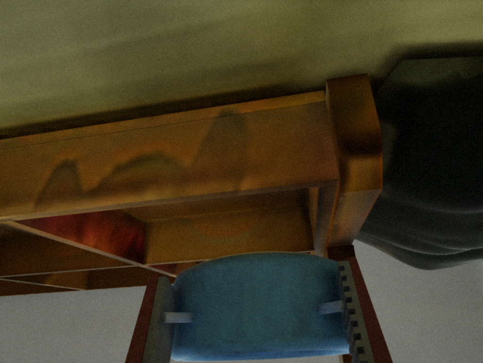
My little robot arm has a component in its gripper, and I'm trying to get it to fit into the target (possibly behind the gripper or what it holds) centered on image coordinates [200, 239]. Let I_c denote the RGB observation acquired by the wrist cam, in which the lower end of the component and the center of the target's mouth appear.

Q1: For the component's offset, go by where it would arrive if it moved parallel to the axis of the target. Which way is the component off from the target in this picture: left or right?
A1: right
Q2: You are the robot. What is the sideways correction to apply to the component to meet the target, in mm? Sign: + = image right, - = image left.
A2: -30.6 mm
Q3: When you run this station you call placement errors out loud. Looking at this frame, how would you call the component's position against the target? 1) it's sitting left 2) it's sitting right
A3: 2
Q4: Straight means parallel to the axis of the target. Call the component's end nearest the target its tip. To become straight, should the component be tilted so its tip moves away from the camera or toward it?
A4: It should be tilted so its tip moves toward the camera.
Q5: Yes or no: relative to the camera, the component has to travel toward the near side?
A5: No
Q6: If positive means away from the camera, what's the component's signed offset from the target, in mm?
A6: -4.7 mm
